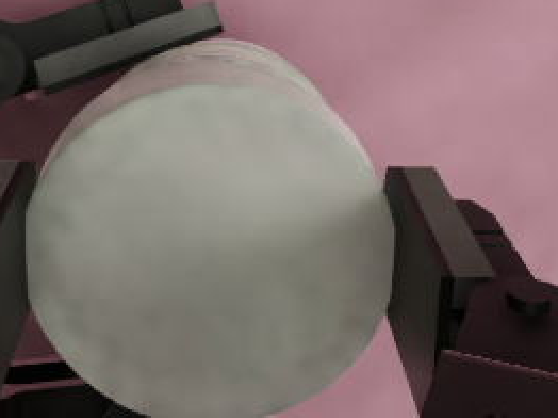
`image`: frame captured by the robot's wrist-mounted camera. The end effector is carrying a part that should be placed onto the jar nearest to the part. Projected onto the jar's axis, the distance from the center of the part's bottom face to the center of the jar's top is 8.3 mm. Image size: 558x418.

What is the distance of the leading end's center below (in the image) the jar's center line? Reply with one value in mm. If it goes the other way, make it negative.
+4
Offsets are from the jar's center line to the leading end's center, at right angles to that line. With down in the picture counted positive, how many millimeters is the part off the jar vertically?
4 mm
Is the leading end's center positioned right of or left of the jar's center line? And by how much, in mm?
0 mm
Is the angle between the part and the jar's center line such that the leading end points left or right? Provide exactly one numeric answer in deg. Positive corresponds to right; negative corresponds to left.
+1
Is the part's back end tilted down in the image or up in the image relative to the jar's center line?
Down
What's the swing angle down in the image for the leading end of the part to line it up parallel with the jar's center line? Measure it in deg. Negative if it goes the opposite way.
+14
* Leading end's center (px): (207, 223)
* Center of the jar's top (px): (209, 191)
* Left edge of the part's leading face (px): (34, 222)
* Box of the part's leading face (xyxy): [34, 57, 381, 376]
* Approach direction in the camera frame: [-0.01, 0.00, 1.00]
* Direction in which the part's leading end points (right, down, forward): [0.01, -0.24, 0.97]
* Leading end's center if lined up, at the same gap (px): (209, 200)
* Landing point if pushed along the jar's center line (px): (208, 213)
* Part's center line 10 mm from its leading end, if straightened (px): (207, 237)
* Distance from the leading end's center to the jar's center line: 4 mm
